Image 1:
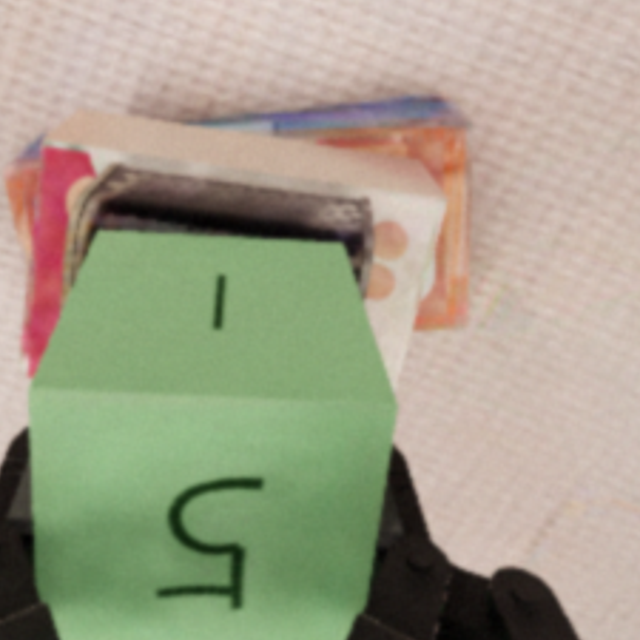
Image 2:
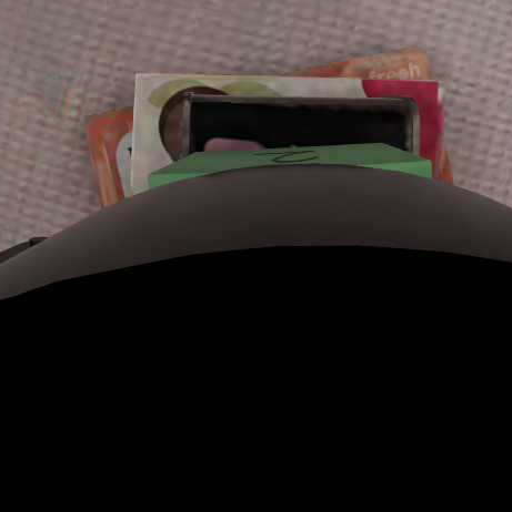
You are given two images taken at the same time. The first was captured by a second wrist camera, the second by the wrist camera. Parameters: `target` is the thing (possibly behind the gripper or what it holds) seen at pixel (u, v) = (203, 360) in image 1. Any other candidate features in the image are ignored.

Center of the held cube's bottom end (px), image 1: [214, 341]
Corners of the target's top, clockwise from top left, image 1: [64, 222], [373, 265], [328, 484], [51, 445]
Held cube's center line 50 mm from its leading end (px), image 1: [209, 469]
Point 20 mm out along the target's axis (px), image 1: [196, 402]
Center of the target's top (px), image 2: [300, 215]
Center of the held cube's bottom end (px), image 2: [293, 240]
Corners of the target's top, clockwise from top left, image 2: [180, 109], [420, 112], [410, 308], [182, 310]
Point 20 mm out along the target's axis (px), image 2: [305, 227]
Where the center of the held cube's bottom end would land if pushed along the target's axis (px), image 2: [292, 238]
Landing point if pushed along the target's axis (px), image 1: [215, 336]

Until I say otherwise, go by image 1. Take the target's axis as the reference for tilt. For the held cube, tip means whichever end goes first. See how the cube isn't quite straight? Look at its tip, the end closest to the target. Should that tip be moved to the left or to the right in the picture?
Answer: Right

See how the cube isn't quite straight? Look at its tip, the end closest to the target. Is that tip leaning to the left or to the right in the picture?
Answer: Left

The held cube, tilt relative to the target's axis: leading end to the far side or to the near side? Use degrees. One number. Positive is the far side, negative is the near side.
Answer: -1

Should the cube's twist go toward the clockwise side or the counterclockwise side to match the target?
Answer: clockwise

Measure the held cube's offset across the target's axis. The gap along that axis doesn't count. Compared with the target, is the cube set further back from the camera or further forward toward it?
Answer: Further forward

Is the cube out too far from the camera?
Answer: No

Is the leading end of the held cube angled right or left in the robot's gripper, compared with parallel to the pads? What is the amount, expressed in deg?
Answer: 0 degrees

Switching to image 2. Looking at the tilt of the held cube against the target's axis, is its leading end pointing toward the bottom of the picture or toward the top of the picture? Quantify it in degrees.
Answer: Down, 1 degree
